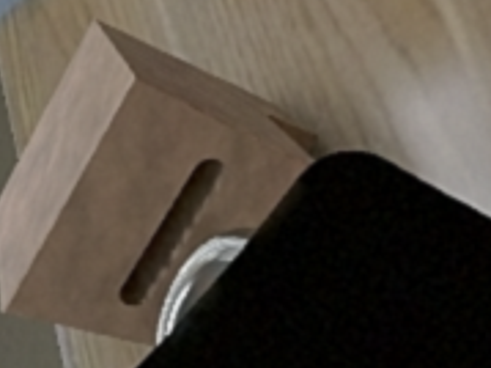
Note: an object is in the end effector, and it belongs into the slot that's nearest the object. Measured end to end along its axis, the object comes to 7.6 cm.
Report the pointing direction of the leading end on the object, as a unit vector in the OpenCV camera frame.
[-0.47, -0.56, 0.68]
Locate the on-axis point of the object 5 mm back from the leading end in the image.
[198, 283]
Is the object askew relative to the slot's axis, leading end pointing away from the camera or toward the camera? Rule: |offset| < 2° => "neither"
Toward
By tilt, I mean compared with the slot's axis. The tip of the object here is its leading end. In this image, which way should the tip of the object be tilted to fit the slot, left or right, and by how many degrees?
Right, 3.2 degrees
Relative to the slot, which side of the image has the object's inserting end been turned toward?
Left
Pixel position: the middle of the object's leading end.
[189, 268]
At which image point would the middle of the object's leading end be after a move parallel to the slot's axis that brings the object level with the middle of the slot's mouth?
[164, 221]
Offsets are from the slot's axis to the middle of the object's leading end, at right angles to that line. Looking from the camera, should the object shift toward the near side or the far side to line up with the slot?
Far side
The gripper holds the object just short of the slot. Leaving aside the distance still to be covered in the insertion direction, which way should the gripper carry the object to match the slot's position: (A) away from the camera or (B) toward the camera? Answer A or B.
A
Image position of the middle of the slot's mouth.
[172, 235]
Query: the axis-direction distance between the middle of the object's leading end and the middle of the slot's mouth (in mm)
19.3 mm
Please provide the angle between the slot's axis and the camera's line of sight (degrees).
35.7°
